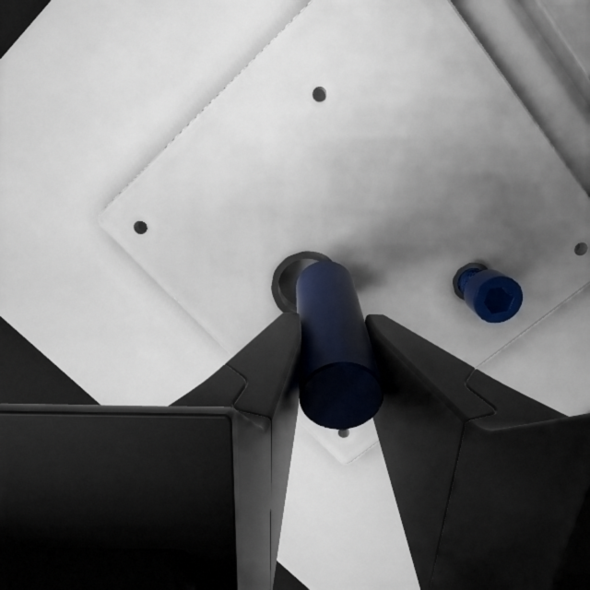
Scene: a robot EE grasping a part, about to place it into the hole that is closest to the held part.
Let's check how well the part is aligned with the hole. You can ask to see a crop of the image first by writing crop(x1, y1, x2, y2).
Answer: crop(220, 190, 450, 420)
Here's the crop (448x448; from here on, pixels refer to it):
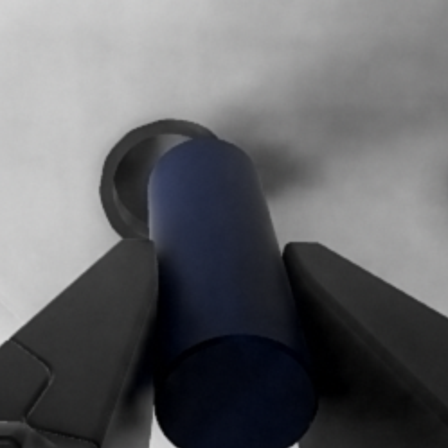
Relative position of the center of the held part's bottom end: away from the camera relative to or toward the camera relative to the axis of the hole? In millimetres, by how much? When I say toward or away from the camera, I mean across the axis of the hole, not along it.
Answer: toward, 1 mm
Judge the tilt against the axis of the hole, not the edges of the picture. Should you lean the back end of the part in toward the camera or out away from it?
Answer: toward
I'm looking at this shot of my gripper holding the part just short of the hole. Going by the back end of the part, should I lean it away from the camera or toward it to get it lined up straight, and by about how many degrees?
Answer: Toward the camera, 10°
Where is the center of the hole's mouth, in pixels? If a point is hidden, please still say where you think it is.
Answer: (168, 188)
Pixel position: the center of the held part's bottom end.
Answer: (204, 188)
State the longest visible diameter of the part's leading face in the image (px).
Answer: 112 px
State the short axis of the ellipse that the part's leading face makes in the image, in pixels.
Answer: 100 px
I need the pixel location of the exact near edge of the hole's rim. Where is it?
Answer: (159, 134)
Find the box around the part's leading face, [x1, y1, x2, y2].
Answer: [148, 136, 259, 237]
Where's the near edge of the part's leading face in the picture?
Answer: (195, 137)
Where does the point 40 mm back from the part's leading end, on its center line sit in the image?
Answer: (228, 351)
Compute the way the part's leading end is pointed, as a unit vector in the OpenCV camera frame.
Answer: [-0.01, -0.45, 0.89]
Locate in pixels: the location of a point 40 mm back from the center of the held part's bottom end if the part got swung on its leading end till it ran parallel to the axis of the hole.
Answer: (228, 290)
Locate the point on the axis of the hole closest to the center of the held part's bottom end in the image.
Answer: (170, 201)
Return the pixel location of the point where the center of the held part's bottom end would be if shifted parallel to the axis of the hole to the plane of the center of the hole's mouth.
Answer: (201, 175)
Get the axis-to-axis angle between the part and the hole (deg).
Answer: 10°
